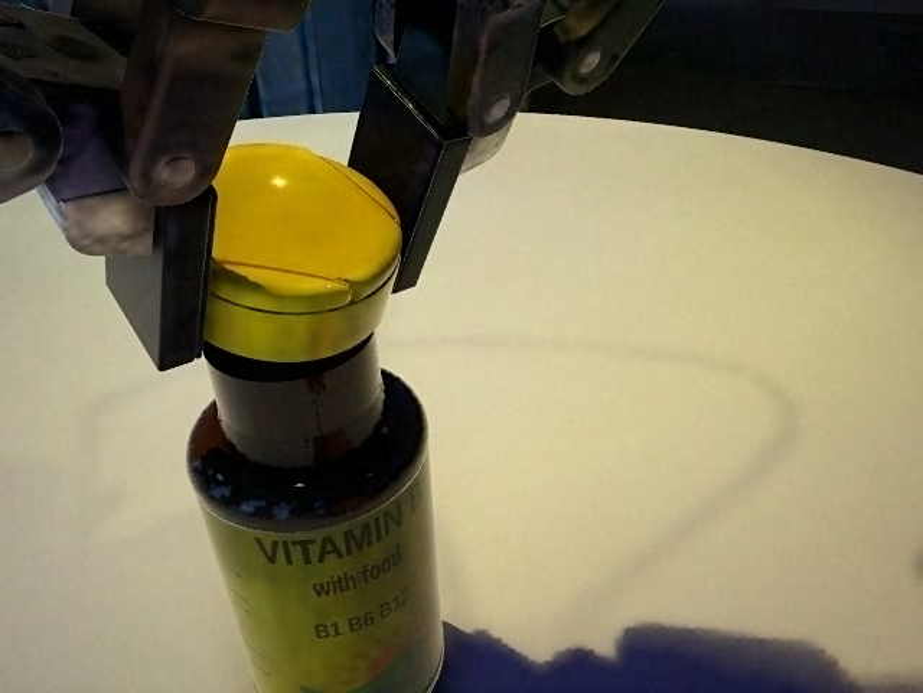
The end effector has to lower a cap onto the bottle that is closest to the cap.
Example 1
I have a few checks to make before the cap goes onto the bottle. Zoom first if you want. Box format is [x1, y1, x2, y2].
[70, 140, 400, 470]
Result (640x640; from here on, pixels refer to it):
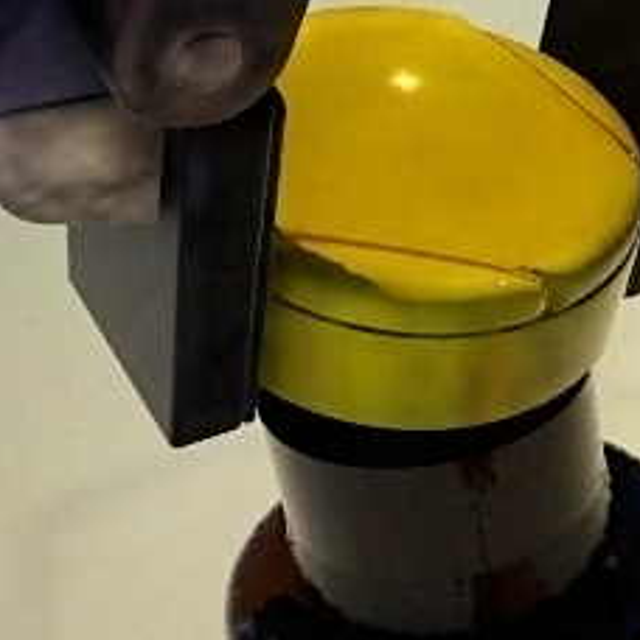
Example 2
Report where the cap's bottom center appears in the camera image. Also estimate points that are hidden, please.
(409, 273)
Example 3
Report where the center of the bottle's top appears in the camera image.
(426, 369)
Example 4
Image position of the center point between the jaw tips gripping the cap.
(394, 291)
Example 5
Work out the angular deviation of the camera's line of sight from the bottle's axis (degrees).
58°
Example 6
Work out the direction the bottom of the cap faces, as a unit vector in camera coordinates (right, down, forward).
[-0.23, 0.68, 0.70]
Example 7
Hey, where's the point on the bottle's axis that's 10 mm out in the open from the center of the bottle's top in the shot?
(409, 280)
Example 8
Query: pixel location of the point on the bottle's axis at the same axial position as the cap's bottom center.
(409, 275)
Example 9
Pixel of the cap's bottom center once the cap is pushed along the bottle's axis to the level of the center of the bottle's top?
(427, 366)
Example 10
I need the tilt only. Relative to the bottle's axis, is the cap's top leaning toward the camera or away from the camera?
Toward
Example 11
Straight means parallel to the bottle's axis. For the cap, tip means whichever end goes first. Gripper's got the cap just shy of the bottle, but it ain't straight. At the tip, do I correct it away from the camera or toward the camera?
Toward
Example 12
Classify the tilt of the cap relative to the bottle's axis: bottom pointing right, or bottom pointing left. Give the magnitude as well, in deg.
Left, 11°
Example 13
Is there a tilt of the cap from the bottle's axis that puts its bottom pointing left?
Yes
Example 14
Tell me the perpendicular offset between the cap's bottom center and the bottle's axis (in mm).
0.4 mm
